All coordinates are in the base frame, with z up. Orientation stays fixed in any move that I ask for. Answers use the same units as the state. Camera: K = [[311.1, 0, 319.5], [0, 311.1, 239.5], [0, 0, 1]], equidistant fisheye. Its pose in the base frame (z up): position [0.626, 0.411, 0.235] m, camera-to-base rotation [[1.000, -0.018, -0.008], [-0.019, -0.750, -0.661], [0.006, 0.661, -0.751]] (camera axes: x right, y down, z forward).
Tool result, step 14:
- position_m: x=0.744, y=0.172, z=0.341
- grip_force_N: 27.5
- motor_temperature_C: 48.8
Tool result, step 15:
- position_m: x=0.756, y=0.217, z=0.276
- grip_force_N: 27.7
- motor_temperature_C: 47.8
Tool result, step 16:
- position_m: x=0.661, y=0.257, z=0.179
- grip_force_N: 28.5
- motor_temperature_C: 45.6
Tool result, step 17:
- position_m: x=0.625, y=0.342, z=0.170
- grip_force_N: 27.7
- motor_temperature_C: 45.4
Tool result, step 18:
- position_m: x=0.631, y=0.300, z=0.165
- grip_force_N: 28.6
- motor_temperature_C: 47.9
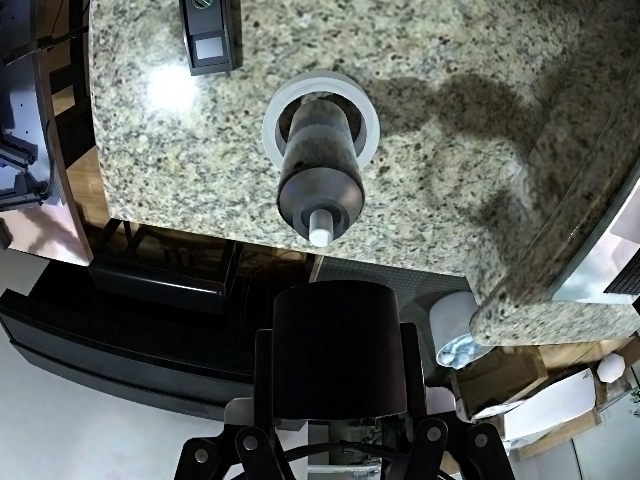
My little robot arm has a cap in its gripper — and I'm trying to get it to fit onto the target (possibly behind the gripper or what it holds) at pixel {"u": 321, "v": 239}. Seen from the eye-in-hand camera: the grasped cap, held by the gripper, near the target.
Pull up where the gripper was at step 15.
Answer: x=0.756, y=0.217, z=0.276
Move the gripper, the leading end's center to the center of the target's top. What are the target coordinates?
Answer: x=0.626, y=0.304, z=0.129
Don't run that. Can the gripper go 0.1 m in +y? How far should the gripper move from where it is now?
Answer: x=0.000, y=0.100, z=0.000
